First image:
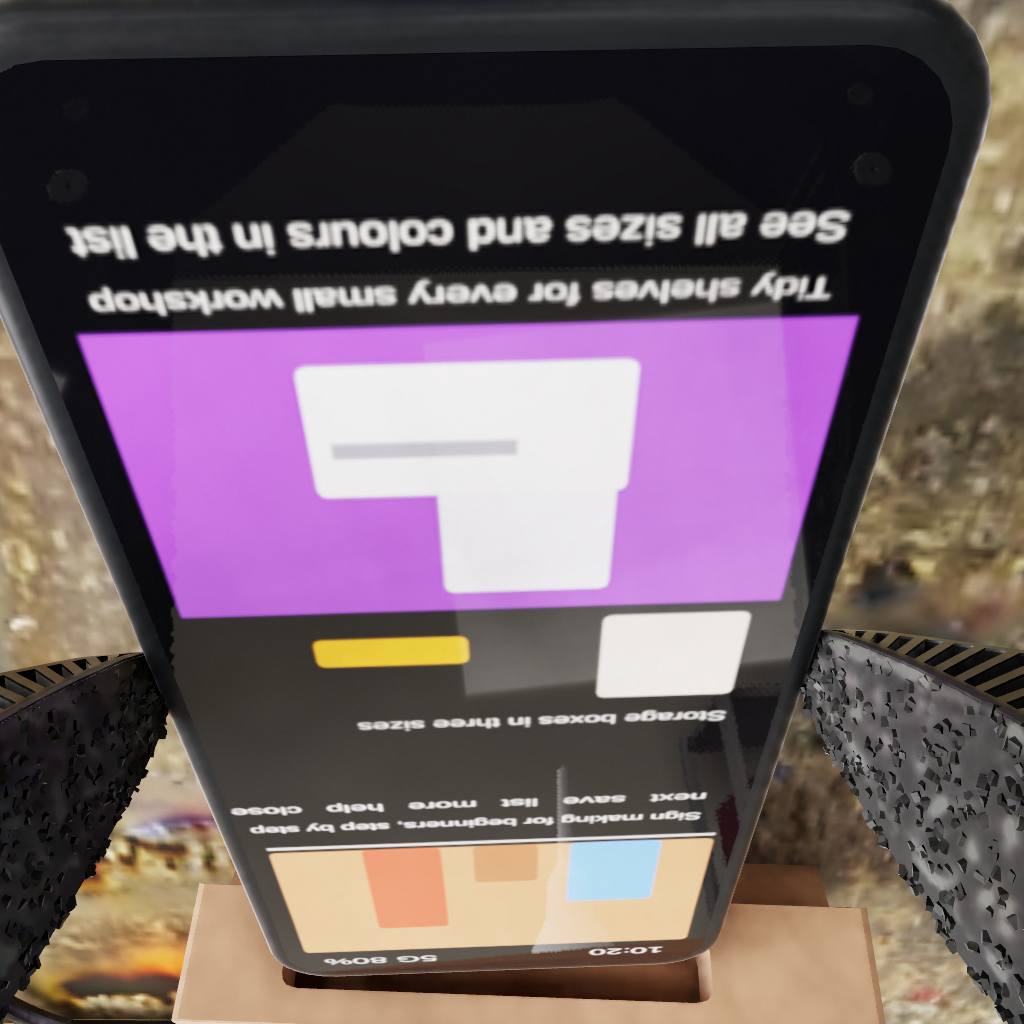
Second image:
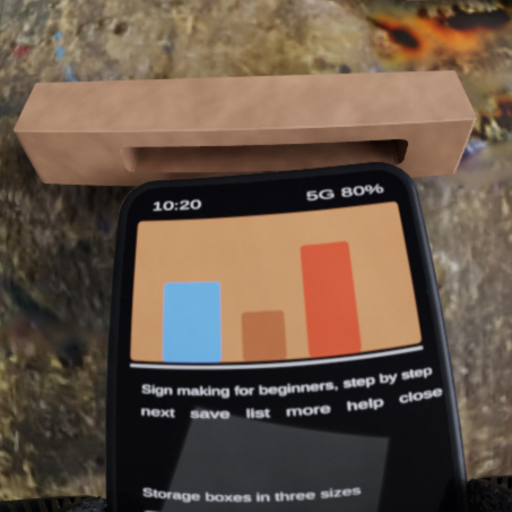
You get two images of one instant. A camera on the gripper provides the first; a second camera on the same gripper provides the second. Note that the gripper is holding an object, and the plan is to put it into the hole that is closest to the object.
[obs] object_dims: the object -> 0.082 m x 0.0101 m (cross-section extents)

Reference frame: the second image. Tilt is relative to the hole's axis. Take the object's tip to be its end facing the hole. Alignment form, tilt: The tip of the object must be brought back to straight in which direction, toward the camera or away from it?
The tip must be brought back 10° away from the camera.
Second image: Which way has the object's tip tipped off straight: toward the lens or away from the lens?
Toward the lens, by 10°.
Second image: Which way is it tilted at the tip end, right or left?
left
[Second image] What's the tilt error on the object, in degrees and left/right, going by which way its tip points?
2° left
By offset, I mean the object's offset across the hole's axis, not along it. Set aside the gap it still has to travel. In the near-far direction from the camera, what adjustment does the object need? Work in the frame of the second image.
Move it nearer the camera.
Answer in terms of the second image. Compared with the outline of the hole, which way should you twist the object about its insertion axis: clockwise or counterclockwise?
Twist it clockwise.
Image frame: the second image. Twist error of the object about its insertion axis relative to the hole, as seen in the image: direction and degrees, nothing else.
counterclockwise 4°
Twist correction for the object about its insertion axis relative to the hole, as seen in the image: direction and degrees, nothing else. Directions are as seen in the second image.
clockwise 4°
